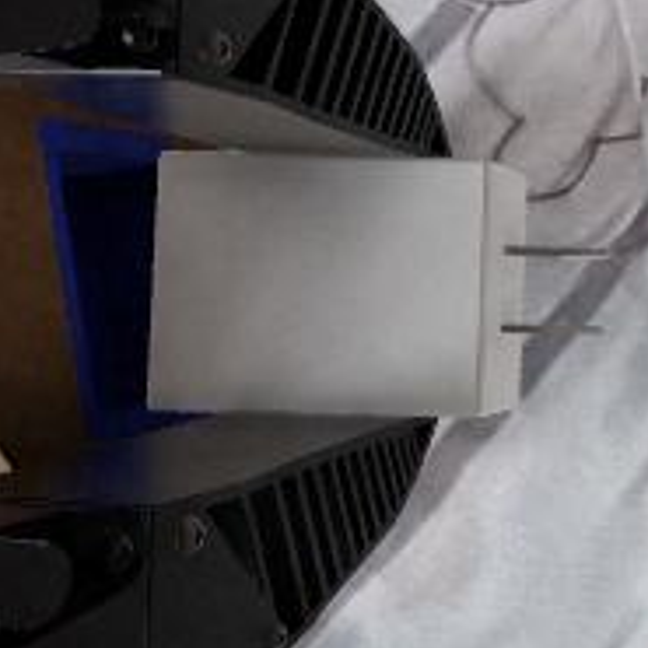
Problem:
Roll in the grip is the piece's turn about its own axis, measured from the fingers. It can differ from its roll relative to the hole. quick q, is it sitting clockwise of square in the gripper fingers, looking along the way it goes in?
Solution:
yes
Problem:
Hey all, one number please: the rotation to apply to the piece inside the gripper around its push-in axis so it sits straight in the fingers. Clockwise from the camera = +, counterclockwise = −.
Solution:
-2.3°
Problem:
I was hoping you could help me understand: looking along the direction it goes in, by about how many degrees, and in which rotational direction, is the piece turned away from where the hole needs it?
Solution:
1.8° clockwise
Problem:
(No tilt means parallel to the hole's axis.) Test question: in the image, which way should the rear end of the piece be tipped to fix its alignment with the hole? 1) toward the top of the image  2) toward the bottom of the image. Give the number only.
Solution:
1
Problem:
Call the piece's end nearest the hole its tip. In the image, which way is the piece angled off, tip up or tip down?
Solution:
Tip up
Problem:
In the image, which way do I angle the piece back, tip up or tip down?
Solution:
Tip down
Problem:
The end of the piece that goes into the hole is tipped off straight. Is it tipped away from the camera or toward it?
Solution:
toward
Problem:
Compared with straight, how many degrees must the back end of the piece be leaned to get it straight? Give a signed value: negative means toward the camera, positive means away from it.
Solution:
-6.3°
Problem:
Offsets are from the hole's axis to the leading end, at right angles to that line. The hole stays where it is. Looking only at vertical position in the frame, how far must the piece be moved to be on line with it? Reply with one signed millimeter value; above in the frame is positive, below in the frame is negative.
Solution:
+1.9 mm
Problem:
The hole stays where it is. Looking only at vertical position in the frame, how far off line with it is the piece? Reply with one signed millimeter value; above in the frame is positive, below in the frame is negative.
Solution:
-1.9 mm
